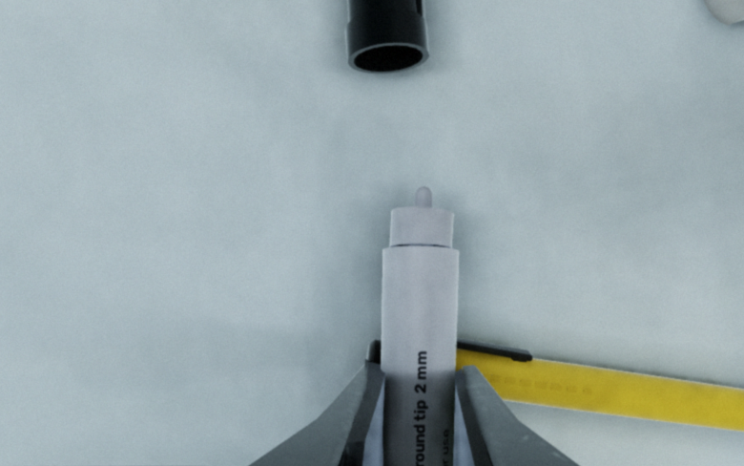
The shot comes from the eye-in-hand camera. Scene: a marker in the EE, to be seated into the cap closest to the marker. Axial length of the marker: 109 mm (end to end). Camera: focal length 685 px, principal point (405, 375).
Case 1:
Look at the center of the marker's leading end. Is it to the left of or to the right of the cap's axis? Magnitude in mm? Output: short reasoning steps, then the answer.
Leading end at (423, 186), cap at (388, 59)
Gap along the axis ≈ 26.0 mm
Pushed straight in, it lands at (412, 53)
Its miss has a component of 24.6 px to the right
Scale that way ≈ 4.96 px/mm
Offset = 24.6 / 4.96 = 5.0 mm
Answer: Right, 5.0 mm
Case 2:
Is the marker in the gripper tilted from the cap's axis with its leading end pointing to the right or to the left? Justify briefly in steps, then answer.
Leading end at (423, 186)
50 mm back along its center line: (418, 430)
If it were straight, that would be at (444, 428)
The difference has a component of 26.1 px to the left
At about 4.78 px/mm, that's 26.1 / 4.78 = 5.5 mm
Its rear end leans asin(5.5 / 50) = 6° that way, so its leading end points to the right
Answer: Right
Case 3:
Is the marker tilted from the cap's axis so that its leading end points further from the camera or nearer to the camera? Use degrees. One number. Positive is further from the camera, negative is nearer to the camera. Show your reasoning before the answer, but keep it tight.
Leading end at (423, 186)
50 mm back along its center line: (418, 430)
If it were straight, that would be at (444, 428)
The difference has a component of 1.4 px nearer to the camera
At about 0.82 px/mm, that's 1.4 / 0.82 = 1.7 mm
Its rear end leans asin(1.7 / 50) = 2° that way, so its leading end points further from the camera
Answer: 2
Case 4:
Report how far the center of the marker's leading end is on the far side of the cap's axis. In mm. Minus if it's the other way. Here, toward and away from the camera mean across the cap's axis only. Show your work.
Leading end at (423, 186), cap at (388, 59)
Gap along the axis ≈ 26.0 mm
Pushed straight in, it lands at (412, 53)
Its miss has a component of 2.8 px nearer to the camera
Scale that way ≈ 1.84 px/mm
Offset = 2.8 / 1.84 = 1.5 mm
Answer: -1.5
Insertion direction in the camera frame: [-0.09, -0.99, -0.09]
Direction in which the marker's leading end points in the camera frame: [0.02, -1.00, -0.06]
